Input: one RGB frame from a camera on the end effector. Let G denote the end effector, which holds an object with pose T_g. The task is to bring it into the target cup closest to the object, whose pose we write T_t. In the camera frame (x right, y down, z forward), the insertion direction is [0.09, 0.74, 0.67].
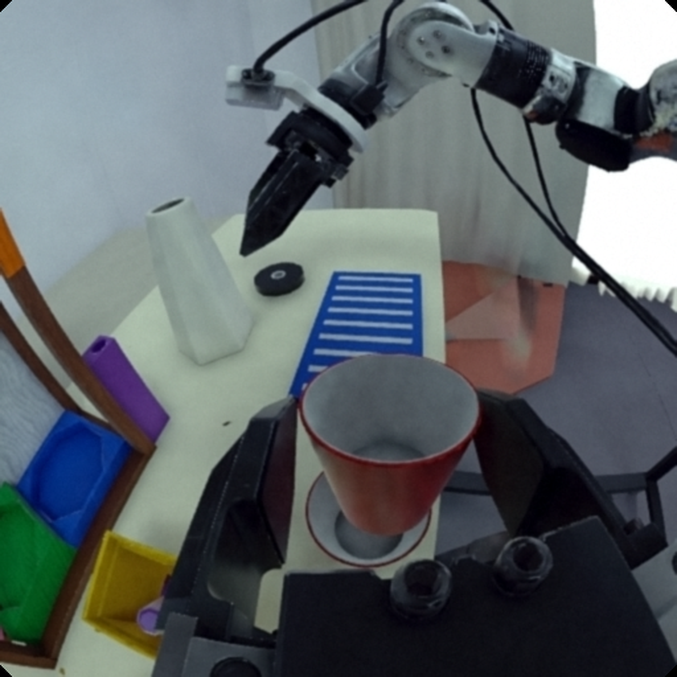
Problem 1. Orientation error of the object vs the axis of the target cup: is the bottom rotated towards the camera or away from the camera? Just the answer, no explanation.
Towards

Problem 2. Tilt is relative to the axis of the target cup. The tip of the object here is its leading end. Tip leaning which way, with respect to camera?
Toward the camera.

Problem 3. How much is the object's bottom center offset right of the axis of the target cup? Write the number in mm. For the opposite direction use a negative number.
6.8

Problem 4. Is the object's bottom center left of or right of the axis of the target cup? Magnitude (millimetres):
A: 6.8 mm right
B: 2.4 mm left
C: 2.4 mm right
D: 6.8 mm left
A
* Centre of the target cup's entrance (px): [368, 506]
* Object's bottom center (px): [385, 497]
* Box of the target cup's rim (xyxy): [309, 455, 427, 563]
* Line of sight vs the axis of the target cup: 18°
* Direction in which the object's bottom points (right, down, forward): [0.06, 0.90, 0.44]
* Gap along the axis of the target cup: 11.7 mm
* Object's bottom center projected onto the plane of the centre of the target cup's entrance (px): [384, 506]
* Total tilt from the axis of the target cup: 16°
